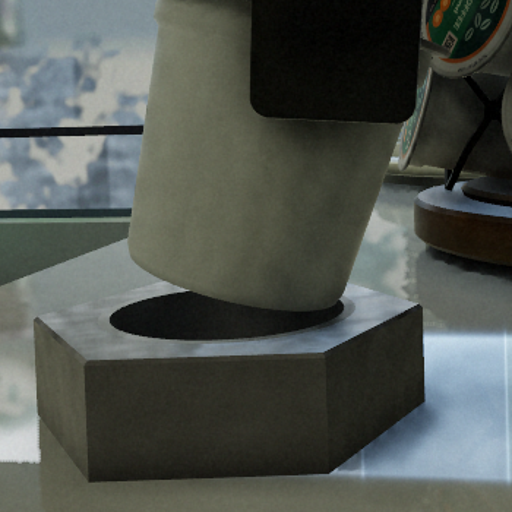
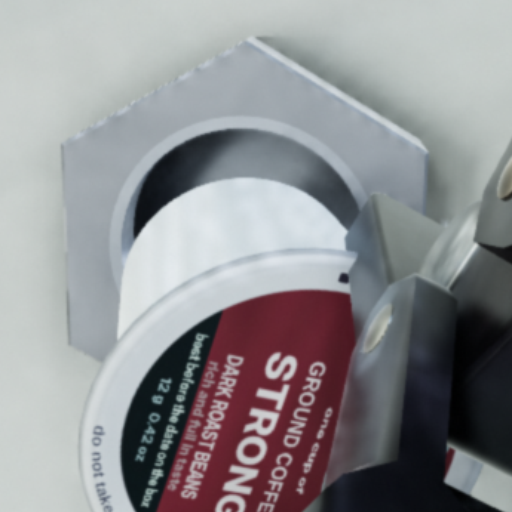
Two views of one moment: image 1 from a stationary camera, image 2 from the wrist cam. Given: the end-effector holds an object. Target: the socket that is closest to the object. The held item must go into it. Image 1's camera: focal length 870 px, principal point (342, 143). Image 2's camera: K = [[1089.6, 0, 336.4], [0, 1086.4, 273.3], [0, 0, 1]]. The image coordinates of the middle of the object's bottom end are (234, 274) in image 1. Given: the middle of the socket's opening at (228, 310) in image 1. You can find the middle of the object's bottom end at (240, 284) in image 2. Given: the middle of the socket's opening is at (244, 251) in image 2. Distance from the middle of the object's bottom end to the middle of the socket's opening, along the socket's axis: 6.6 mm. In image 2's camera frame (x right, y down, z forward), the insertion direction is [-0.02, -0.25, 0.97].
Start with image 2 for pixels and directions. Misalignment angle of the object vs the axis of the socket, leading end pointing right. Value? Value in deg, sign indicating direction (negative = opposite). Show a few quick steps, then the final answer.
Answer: Leading end at (240, 284)
30 mm back along its center line: (274, 382)
If it were straight, that would be at (225, 345)
The difference has a component of 48.5 px right
At about 7.76 px/mm, that's 48.5 / 7.76 = 6.2 mm
Its tail end leans asin(6.2 / 30) = 12° that way, so its leading end points left
=> -12
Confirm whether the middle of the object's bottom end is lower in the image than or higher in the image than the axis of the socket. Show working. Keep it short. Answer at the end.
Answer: Leading end at (240, 284), socket at (244, 251)
Gap along the axis ≈ 6.6 mm
Pushed straight in, it lands at (242, 274)
Its miss has a component of 22.4 px down in the image
Scale that way ≈ 6.05 px/mm
Offset = 22.4 / 6.05 = 3.7 mm
=> lower
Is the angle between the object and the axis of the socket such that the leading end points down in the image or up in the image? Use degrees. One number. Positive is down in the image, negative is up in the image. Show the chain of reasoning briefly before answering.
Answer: Leading end at (240, 284)
30 mm back along its center line: (274, 382)
If it were straight, that would be at (225, 345)
The difference has a component of 40.1 px down in the image
At about 7.32 px/mm, that's 40.1 / 7.32 = 5.5 mm
Its tail end leans asin(5.5 / 30) = 11° that way, so its leading end points up in the image
=> -11
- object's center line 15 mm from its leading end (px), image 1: (256, 188)
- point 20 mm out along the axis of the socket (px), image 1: (224, 193)
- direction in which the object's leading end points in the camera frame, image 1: [-0.25, 0.97, 0.08]
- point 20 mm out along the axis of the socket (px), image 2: (236, 284)
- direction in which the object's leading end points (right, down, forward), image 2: [-0.23, -0.42, 0.88]
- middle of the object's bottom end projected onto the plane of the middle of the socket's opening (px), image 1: (236, 314)
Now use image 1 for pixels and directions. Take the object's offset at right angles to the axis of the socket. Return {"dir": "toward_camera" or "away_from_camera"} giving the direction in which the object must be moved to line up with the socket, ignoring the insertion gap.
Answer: {"dir": "away_from_camera"}
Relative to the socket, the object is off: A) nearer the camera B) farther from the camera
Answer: A
